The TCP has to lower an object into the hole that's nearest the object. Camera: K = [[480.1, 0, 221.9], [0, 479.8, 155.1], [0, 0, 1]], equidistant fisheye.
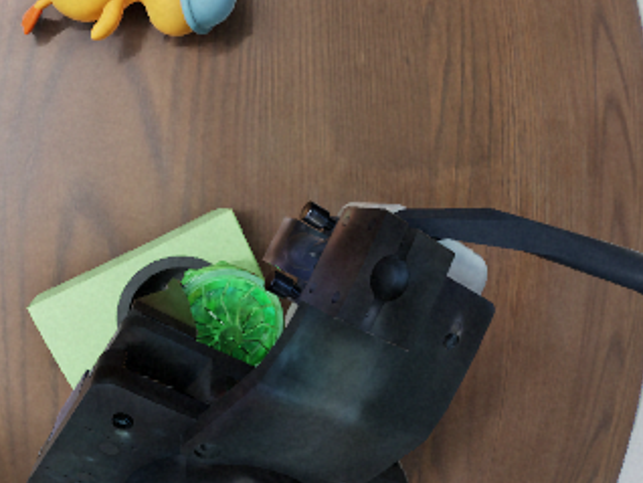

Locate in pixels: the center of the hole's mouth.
(180, 318)
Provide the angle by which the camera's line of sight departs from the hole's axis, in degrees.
16°
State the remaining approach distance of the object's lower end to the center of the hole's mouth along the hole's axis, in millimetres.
Hard to tell at this size: roughly 7 to 32 mm. A closer look would help.
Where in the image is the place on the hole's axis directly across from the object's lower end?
(185, 327)
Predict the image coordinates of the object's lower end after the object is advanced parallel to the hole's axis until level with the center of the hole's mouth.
(210, 303)
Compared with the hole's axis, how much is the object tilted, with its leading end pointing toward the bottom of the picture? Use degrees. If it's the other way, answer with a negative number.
-5
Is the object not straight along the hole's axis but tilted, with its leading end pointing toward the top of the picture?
yes
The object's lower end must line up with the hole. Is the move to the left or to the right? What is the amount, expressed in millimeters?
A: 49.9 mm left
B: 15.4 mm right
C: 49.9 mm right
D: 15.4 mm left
D
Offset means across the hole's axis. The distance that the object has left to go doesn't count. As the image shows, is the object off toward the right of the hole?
Yes
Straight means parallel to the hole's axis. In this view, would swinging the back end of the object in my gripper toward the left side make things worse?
Yes
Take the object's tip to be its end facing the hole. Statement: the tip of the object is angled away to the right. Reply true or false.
true
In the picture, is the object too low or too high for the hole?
It's too high in the picture.
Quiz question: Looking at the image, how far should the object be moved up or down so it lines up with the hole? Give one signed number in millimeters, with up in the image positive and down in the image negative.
-7.2 mm
